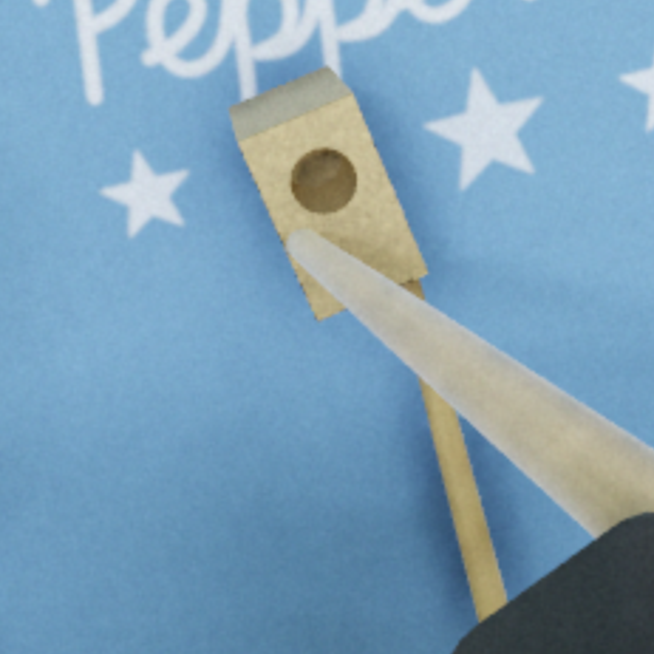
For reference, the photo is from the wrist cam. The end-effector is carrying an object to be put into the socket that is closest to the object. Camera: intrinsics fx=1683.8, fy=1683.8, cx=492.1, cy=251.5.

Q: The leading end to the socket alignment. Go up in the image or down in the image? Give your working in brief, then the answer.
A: Leading end at (302, 244), socket at (323, 181)
Gap along the axis ≈ 12.8 mm
Pushed straight in, it lands at (295, 225)
Its miss has a component of 43.3 px down in the image
Scale that way ≈ 7.16 px/mm
Offset = 43.3 / 7.16 = 6.0 mm
So: Up
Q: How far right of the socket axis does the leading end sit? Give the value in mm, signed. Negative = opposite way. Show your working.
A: Leading end at (302, 244), socket at (323, 181)
Gap along the axis ≈ 12.8 mm
Pushed straight in, it lands at (295, 225)
Its miss has a component of 29.3 px left
Scale that way ≈ 7.3 px/mm
Offset = 29.3 / 7.3 = 4.0 mm
So: -4.0
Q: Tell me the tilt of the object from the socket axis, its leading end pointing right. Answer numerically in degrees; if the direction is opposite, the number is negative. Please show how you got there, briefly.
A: Leading end at (302, 244)
50 mm back along its center line: (366, 293)
If it were straight, that would be at (338, 341)
The difference has a component of 29.2 px right
At about 9.82 px/mm, that's 29.2 / 9.82 = 3.0 mm
Its tail end leans asin(3.0 / 50) = 3° that way, so its leading end points left
So: -3
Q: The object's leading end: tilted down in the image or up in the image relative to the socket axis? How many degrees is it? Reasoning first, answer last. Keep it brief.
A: Leading end at (302, 244)
50 mm back along its center line: (366, 293)
If it were straight, that would be at (338, 341)
The difference has a component of 46.3 px up in the image
At about 9.54 px/mm, that's 46.3 / 9.54 = 4.9 mm
Its tail end leans asin(4.9 / 50) = 6° that way, so its leading end points down in the image
So: 6 deg down
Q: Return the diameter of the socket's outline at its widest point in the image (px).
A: 67
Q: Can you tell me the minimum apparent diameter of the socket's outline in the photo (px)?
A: 65
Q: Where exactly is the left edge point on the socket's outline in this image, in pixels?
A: (290, 182)
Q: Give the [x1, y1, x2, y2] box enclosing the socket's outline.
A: [290, 148, 356, 214]
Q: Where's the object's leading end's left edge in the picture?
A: (286, 244)
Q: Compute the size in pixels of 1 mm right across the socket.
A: 7.3
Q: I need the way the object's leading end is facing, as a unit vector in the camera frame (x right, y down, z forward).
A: [-0.24, -0.11, 0.97]
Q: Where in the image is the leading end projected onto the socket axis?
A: (332, 197)
